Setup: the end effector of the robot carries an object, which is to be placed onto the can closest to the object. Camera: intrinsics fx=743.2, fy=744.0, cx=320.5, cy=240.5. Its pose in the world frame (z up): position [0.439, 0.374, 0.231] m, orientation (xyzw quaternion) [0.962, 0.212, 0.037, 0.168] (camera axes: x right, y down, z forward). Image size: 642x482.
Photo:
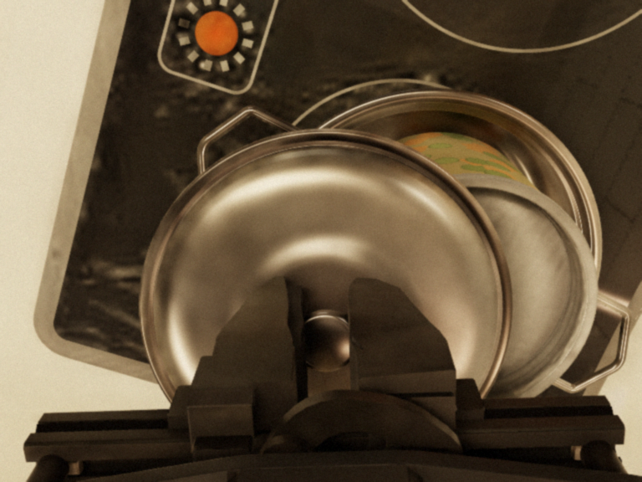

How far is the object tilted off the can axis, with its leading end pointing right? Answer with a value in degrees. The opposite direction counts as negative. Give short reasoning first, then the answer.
Leading end at [325, 314]
10 mm back along its center line: [325, 330]
If it were straight, that would be at [325, 333]
The difference has a component of 0.7 px right
At about 4.3 px/mm, that's 0.7 / 4.3 = 0.2 mm
Its back end leans asin(0.2 / 10) = 1° that way, so its leading end points left
Final answer: -1

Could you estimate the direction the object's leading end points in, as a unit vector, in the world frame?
[0.04, -0.08, -1.00]

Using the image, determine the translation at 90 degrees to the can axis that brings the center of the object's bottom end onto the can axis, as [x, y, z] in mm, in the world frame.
[31.2, 14.9, 0.0]

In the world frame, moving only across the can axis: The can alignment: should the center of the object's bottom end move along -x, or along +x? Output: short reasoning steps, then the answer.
Move right ≈ 33.7 mm, along [0.79, 0.62, 0.00]
Move to the far side ≈ 7.5 mm, along [0.62, -0.79, 0.00]
x: 33.7 × 0.79 + 7.5 × 0.62 = 31.3 mm
Final answer: +x

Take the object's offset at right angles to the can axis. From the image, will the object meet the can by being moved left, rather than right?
No

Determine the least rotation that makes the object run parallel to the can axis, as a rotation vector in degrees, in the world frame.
[5, 2, 0]

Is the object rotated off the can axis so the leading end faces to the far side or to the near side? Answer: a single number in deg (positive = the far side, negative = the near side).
+5

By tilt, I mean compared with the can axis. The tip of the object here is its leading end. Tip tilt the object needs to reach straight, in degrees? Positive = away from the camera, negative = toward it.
-5°

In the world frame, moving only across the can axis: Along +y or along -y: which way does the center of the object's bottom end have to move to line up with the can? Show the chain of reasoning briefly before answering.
Move right ≈ 33.7 mm, along [0.79, 0.62, 0.00]
Move to the far side ≈ 7.5 mm, along [0.62, -0.79, 0.00]
y: 33.7 × 0.62 + 7.5 × -0.79 = 15.0 mm
Final answer: +y

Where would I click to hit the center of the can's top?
[464, 305]

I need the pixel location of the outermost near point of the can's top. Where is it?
[440, 178]

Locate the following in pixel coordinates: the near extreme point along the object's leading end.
[280, 133]

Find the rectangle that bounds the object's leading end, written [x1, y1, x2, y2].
[141, 128, 512, 479]

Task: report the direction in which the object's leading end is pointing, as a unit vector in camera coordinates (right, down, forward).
[0.00, -0.25, 0.97]

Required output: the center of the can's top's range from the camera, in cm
19.0 cm

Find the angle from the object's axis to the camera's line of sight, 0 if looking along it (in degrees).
20

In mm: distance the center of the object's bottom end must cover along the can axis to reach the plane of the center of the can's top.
4.4 mm

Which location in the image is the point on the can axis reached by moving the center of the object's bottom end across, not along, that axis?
[467, 313]

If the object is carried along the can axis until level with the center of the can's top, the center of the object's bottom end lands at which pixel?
[325, 307]
